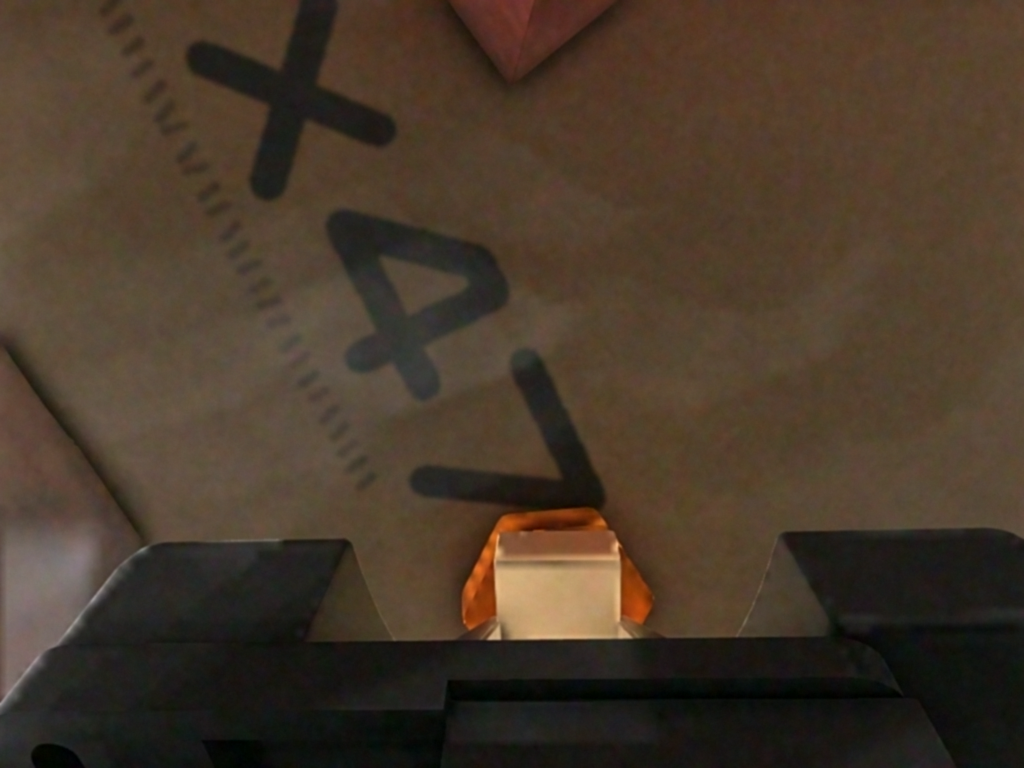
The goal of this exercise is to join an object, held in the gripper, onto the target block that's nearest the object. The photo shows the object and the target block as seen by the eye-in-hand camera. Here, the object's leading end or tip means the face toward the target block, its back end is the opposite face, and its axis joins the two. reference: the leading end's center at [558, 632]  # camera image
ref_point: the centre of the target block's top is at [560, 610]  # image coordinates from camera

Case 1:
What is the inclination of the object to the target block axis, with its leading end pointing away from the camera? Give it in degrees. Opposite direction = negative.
-3
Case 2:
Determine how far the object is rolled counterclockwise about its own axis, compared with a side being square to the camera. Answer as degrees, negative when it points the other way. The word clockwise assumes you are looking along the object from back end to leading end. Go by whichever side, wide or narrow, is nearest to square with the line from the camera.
-1
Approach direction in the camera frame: [-0.10, -0.14, 0.99]
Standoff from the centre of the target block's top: 11.2 mm
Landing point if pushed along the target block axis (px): [551, 610]
